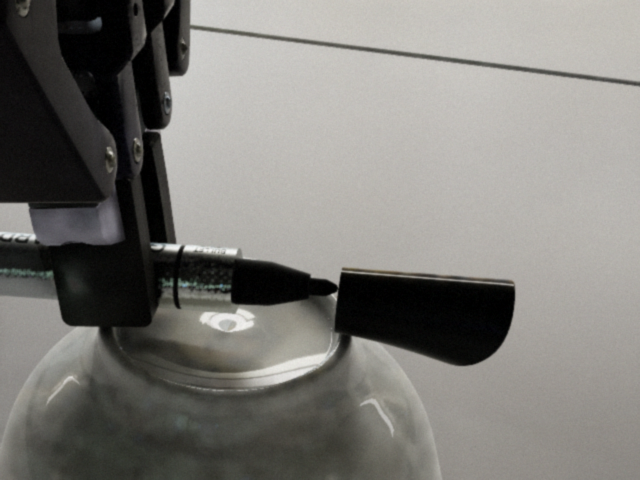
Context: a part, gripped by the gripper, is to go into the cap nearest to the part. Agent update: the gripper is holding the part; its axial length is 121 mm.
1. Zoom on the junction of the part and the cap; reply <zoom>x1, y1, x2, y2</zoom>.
<zoom>220, 200, 390, 370</zoom>
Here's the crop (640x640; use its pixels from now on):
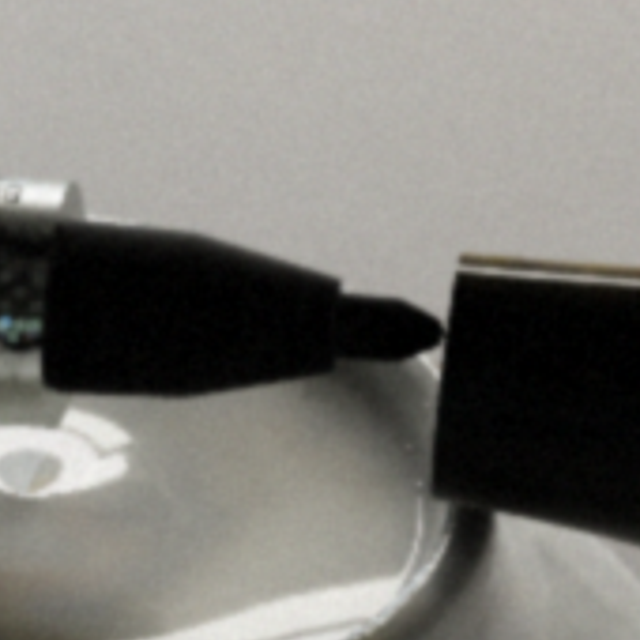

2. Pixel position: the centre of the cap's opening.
(446,376)

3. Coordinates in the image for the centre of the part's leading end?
(445,333)

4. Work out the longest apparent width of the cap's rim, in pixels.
215

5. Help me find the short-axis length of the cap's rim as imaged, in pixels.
11

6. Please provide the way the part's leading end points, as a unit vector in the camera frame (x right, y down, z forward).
[0.99, 0.07, -0.10]

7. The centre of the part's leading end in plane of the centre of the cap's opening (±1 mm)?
Yes

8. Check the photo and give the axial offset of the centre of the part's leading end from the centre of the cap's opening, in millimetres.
0.3

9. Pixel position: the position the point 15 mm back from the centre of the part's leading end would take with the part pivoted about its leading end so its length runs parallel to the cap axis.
(205,305)

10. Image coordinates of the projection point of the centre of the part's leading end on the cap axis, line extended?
(442,375)

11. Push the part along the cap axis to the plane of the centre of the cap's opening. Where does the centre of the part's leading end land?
(450,334)

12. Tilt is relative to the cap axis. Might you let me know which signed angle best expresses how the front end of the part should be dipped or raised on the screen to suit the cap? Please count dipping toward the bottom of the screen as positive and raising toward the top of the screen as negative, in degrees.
+2°

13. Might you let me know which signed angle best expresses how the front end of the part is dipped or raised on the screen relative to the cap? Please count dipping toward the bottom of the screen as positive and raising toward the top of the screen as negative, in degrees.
-2°

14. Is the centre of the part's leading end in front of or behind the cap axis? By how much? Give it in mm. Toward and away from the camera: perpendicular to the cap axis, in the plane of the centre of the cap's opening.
Can't tell exactly from this view: probably between 14.0 mm in front and 6.0 mm behind. I'd look again from closer, or from another side.

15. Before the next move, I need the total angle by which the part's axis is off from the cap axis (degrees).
3
